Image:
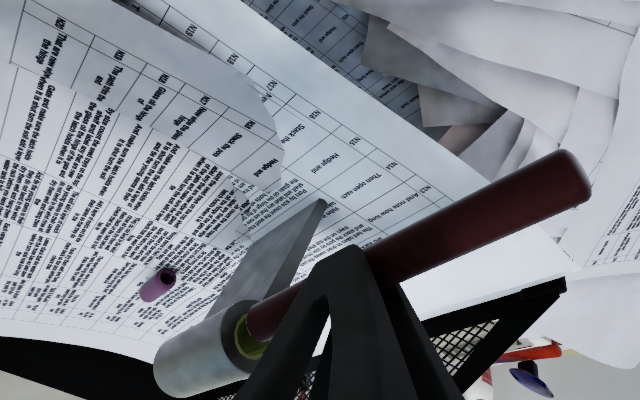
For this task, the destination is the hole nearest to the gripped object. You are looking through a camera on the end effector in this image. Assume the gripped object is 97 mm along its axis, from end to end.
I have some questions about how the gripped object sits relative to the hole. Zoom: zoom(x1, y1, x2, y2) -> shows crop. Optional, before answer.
zoom(200, 270, 310, 380)
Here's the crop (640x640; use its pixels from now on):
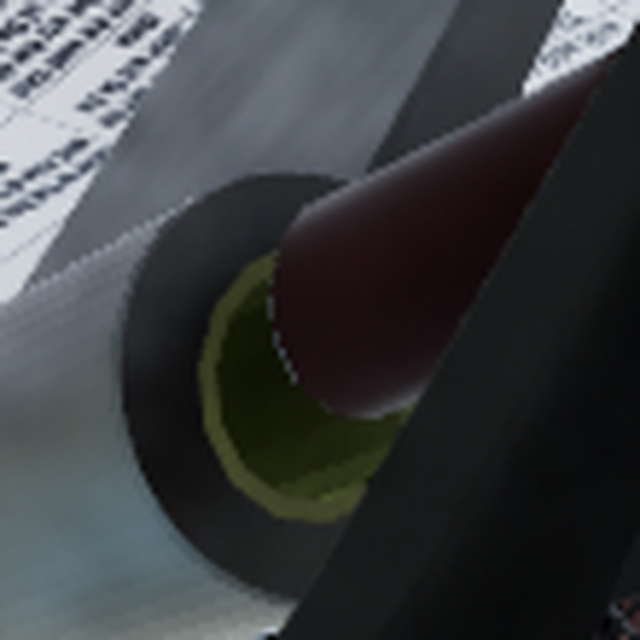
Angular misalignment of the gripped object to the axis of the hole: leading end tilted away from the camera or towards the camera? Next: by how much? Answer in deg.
towards, 9 degrees
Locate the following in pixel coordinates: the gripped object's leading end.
(335, 314)
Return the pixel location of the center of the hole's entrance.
(312, 380)
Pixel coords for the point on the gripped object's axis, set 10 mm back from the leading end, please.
(461, 254)
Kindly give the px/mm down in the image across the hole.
19.5
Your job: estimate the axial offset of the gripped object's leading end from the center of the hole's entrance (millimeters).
3.9 mm
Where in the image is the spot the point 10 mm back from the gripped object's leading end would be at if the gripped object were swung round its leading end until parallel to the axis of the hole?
(439, 266)
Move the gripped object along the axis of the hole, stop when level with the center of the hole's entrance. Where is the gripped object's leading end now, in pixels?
(297, 332)
